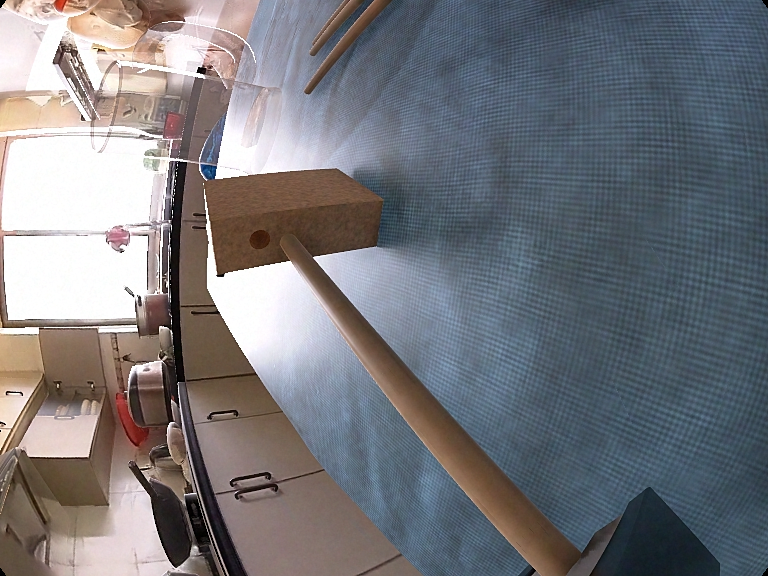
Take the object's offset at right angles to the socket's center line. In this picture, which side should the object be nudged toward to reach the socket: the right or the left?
It should be nudged toward the left.
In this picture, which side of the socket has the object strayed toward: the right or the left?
It has strayed toward the right.
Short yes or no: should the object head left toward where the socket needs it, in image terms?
Yes
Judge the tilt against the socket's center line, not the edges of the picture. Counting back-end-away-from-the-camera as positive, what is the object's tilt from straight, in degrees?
2 degrees
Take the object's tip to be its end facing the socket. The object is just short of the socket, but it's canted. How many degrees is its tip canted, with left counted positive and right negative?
+2°
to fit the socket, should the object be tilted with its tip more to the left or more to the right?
right
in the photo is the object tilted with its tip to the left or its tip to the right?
left
